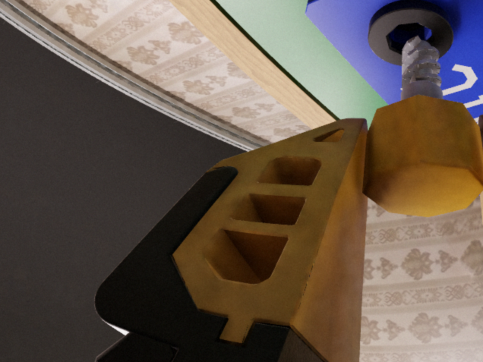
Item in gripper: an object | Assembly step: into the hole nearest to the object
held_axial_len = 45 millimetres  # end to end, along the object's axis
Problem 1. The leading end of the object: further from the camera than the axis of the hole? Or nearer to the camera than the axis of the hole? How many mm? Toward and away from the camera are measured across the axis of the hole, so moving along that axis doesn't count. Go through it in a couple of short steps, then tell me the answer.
Leading end at (420, 47), hole at (410, 40)
Gap along the axis ≈ 1.6 mm
Pushed straight in, it lands at (420, 43)
Its miss has a component of 3.7 px further from the camera
Scale that way ≈ 2.41 px/mm
Offset = 3.7 / 2.41 = 1.5 mm
Final answer: 1.5 mm further

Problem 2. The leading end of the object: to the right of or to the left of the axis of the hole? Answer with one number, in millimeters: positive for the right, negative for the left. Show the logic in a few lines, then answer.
Leading end at (420, 47), hole at (410, 40)
Gap along the axis ≈ 1.6 mm
Pushed straight in, it lands at (420, 43)
Its miss has a component of 9.3 px to the right
Scale that way ≈ 3.57 px/mm
Offset = 9.3 / 3.57 = 2.6 mm
Final answer: 2.6

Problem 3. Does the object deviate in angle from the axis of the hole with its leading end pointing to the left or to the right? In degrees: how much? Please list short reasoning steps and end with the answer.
Leading end at (420, 47)
30 mm back along its center line: (423, 135)
If it were straight, that would be at (425, 143)
The difference has a component of 2.2 px to the left
At about 4.36 px/mm, that's 2.2 / 4.36 = 0.5 mm
Its tail end leans asin(0.5 / 30) = 1° that way, so its leading end points to the right
Final answer: 1 degree right

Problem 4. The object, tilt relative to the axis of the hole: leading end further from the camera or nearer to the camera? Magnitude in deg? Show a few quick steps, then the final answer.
If it were straight, the object would be seen about 48° from end-on
It's seen about 42° from end-on
Its tail end leans 48 - 42 = 6° nearer to the camera, so its leading end points further from the camera
Final answer: 6 degrees further
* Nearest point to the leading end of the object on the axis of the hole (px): (410, 44)
